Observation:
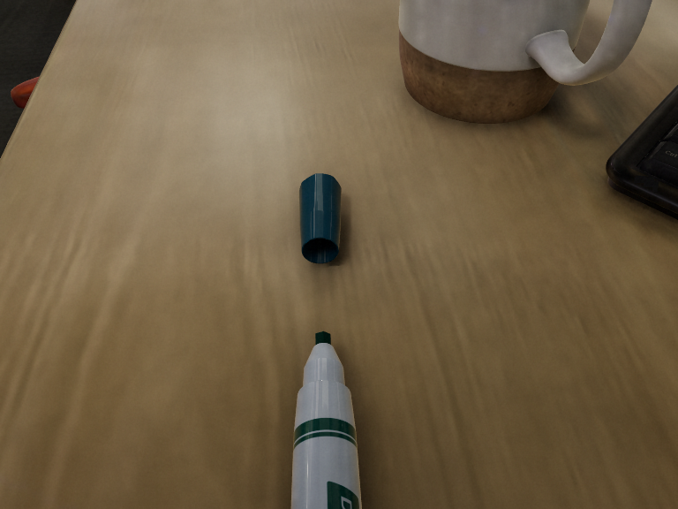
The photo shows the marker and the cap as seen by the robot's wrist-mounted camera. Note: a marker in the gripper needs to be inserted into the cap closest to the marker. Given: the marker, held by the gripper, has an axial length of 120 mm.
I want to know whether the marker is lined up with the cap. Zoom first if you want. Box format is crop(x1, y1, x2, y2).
crop(200, 170, 450, 420)
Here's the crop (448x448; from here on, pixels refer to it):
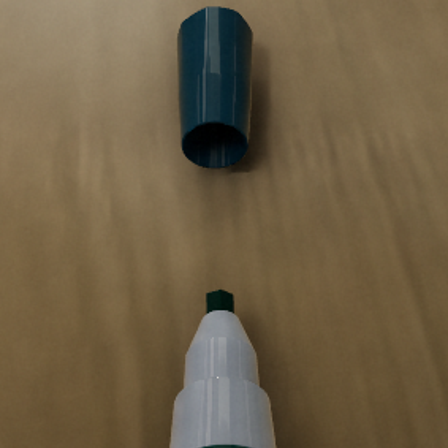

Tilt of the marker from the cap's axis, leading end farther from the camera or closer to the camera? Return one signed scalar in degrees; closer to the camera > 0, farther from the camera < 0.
-2.6

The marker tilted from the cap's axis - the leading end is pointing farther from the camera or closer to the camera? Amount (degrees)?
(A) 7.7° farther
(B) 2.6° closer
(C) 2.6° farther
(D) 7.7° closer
C

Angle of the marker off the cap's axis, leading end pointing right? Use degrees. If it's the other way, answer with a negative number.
-0.6

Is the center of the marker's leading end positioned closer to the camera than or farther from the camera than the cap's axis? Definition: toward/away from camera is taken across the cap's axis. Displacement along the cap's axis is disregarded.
Closer

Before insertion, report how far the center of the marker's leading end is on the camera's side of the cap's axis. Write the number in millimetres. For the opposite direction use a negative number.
3.1
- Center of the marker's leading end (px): [216, 290]
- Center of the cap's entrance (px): [214, 145]
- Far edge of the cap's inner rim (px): [214, 167]
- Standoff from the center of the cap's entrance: 39.8 mm
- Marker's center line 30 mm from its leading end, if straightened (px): [217, 441]
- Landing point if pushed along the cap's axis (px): [216, 135]
